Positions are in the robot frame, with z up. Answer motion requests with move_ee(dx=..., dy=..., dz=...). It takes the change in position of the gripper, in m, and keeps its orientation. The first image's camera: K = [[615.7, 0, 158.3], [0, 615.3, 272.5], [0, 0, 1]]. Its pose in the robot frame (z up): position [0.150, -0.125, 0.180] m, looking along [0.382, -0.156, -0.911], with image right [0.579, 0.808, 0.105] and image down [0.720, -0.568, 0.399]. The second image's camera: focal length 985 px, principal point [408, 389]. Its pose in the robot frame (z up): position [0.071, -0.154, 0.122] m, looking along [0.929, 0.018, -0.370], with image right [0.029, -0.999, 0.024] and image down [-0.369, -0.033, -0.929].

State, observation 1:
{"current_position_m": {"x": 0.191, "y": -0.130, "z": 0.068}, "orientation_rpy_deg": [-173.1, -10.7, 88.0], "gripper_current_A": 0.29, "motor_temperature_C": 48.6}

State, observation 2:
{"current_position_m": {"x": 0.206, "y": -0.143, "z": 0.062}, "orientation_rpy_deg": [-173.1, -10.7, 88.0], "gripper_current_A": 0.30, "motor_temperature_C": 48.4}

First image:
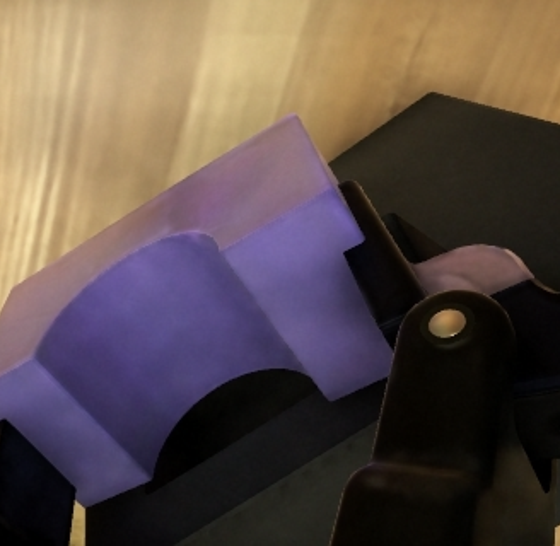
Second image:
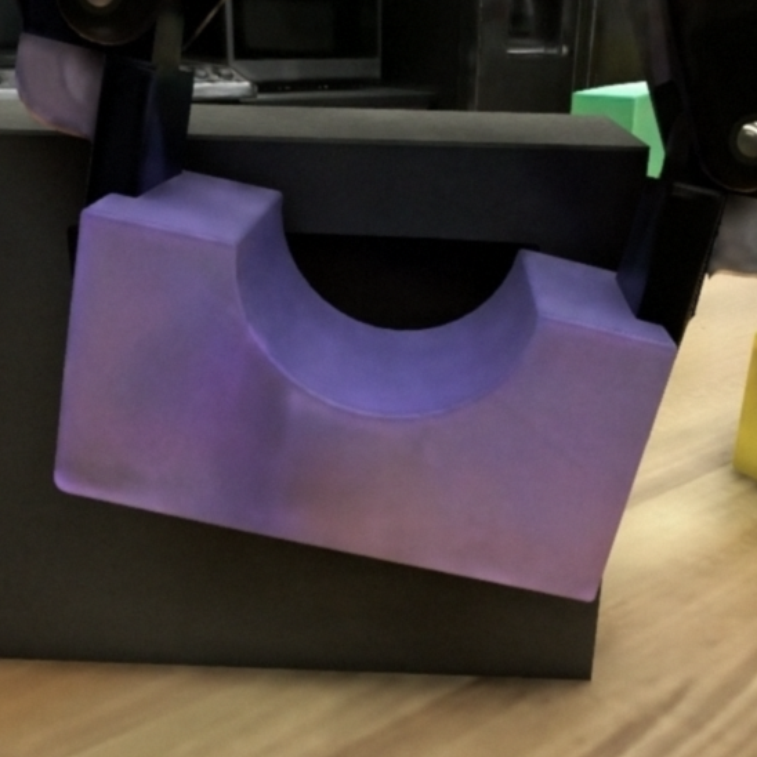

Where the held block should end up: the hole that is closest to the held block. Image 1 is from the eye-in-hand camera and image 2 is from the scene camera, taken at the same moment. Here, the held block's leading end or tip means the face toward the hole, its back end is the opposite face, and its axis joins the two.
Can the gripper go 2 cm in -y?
move_ee(dx=0.000, dy=-0.020, dz=0.000)
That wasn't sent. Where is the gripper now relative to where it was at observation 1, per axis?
{"x": 0.015, "y": -0.013, "z": -0.006}
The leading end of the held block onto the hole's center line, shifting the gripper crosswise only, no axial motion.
move_ee(dx=0.000, dy=0.011, dz=-0.004)
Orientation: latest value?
[-173.1, -10.7, 88.0]
